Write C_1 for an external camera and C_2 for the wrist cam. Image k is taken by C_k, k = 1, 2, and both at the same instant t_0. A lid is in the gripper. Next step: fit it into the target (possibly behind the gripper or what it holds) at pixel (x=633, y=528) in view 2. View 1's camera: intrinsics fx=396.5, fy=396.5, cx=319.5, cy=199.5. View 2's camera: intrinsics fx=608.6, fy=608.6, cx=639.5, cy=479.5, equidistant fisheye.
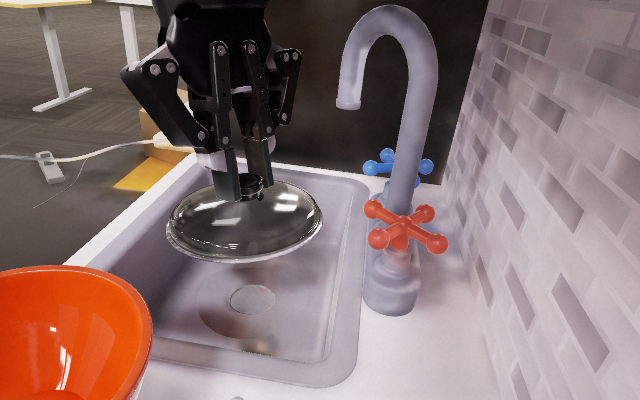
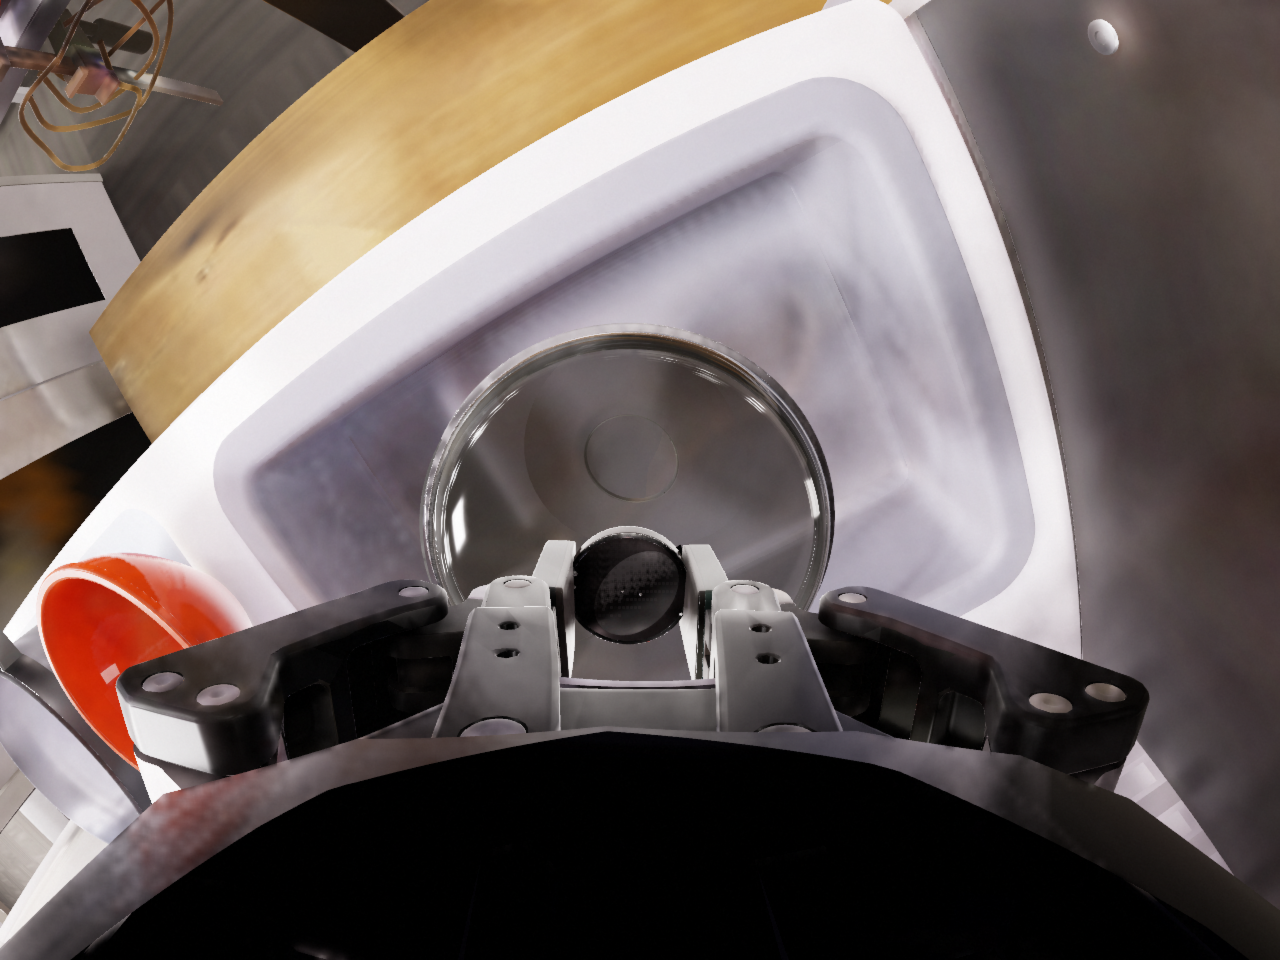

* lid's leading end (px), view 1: [247, 221]
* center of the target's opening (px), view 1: [250, 232]
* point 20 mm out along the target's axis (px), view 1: [250, 211]
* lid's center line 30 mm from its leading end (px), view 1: [244, 186]
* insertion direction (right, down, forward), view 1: [-0.08, 0.87, 0.49]
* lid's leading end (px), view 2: [629, 536]
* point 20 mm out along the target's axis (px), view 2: [632, 561]
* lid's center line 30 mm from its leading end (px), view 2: [628, 581]
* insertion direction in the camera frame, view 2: [-0.01, -0.38, 0.92]
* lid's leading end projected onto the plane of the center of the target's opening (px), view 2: [629, 520]
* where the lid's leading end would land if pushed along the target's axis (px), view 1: [247, 231]
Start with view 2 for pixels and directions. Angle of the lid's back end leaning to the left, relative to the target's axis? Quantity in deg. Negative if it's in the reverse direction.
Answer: 0
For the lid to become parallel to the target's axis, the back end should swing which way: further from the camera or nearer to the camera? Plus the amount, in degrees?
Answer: further, 6°
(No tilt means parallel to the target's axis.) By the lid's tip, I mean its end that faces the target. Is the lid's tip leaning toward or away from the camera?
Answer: It's leaning away from the camera.
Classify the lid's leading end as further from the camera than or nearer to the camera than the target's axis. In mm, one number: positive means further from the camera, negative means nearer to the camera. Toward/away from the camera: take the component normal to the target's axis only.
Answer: -3
